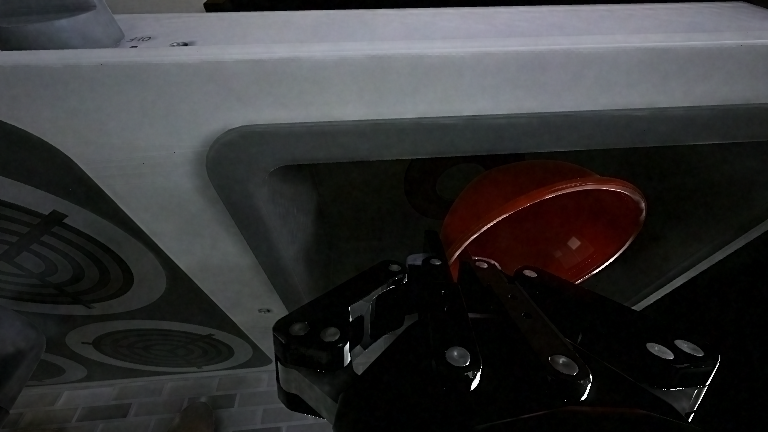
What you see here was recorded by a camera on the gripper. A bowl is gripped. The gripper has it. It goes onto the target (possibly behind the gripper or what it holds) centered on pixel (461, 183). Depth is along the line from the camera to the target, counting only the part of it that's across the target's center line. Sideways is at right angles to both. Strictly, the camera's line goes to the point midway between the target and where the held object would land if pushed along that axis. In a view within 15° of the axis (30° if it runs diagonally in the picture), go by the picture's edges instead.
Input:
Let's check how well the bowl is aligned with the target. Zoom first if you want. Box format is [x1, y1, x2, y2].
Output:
[330, 60, 590, 320]
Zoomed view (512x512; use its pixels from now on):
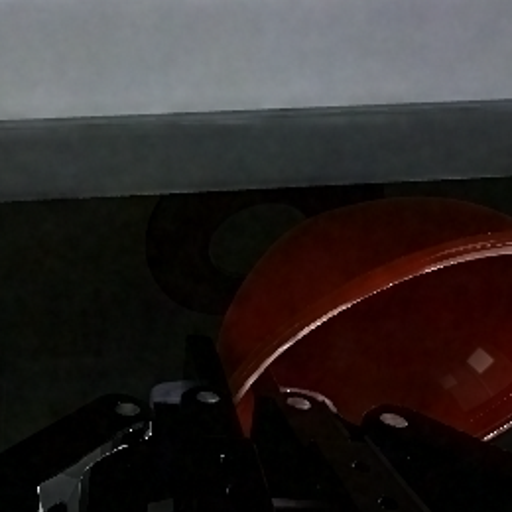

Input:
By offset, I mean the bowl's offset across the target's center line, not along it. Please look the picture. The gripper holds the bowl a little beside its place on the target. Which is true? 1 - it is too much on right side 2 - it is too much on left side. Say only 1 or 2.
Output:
1

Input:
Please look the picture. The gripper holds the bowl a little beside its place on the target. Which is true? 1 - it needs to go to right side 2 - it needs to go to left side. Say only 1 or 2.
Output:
2

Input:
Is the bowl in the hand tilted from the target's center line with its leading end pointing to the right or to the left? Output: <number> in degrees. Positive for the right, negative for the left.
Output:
-6

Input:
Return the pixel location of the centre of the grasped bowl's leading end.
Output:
(324, 268)

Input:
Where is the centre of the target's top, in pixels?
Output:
(259, 243)

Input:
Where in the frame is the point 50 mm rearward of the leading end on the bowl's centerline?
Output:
(402, 387)

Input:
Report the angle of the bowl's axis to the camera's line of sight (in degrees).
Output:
51 deg

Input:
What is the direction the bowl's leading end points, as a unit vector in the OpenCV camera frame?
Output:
[-0.17, -0.71, 0.69]

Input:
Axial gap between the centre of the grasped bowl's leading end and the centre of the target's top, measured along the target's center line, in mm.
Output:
20.2 mm

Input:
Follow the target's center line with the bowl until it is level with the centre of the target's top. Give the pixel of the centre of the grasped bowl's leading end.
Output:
(306, 228)

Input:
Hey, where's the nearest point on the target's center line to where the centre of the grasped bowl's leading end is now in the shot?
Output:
(274, 283)

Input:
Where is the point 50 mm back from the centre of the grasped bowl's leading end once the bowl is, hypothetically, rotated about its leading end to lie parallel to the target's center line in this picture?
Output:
(382, 394)
